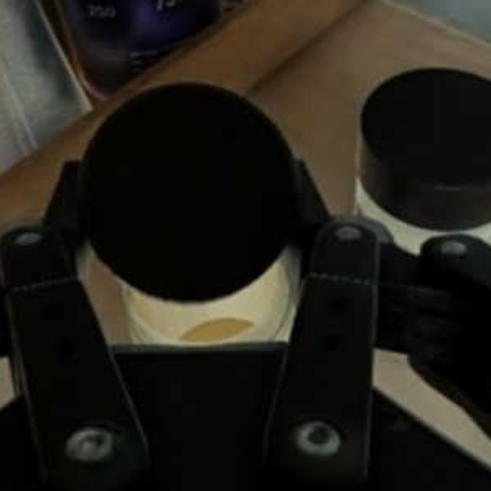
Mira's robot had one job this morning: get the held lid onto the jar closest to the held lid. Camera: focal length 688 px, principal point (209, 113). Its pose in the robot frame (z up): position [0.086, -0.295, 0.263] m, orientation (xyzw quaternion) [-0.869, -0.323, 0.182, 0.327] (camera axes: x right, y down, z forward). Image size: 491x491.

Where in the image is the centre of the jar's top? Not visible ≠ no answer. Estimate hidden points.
(203, 270)
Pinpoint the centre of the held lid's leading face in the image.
(187, 195)
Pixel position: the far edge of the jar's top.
(189, 204)
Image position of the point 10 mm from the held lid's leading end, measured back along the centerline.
(189, 187)
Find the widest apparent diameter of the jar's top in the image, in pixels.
167 px
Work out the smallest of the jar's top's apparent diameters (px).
145 px
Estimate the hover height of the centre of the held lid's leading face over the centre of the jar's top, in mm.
33.3 mm
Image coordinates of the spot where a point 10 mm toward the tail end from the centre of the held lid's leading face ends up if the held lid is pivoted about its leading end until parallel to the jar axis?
(181, 169)
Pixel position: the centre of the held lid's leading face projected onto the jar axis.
(187, 196)
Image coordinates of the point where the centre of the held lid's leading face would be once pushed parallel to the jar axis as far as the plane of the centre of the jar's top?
(203, 269)
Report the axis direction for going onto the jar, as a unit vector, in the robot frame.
[0.00, 0.00, -1.00]
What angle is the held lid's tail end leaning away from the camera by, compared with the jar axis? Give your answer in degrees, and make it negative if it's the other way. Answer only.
-27.6
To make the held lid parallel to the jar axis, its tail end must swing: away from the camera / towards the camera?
away
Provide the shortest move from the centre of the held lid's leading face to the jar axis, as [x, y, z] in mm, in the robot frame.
[0.2, -0.1, 0.0]
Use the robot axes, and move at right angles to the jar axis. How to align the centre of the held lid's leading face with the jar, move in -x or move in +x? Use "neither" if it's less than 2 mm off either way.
neither
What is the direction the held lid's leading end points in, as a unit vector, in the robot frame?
[-0.42, 0.20, -0.88]
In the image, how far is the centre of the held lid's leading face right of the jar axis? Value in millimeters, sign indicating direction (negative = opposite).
0.0
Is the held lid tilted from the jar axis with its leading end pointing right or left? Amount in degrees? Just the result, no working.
left, 4.9°
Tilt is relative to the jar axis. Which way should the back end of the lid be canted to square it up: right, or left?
It should be canted left.
